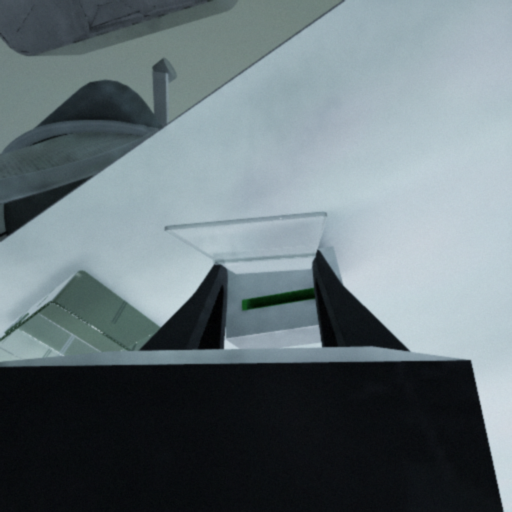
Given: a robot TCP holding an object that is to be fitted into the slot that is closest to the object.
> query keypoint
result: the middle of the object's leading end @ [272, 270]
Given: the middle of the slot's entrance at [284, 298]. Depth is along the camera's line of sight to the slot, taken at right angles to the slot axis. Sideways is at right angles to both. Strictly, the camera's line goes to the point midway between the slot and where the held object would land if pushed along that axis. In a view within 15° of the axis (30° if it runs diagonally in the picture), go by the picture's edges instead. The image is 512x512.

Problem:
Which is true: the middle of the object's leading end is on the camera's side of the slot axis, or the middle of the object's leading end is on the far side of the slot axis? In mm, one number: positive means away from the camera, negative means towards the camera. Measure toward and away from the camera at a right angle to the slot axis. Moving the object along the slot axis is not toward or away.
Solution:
10.9

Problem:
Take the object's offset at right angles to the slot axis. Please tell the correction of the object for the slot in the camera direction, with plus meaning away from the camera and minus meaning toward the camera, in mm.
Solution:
-10.9 mm

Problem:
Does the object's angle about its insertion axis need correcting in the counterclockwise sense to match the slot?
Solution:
Yes.

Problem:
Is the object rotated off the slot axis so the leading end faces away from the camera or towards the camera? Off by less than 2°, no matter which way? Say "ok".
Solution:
Away

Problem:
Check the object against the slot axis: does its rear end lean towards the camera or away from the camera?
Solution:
Towards

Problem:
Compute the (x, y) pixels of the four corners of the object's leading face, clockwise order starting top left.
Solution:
[236, 271], [310, 266], [310, 269], [236, 274]

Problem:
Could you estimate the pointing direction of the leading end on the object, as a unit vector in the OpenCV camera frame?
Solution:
[0.15, 0.19, 0.97]

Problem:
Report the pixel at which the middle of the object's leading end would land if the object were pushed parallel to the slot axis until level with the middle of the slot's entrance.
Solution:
[279, 285]
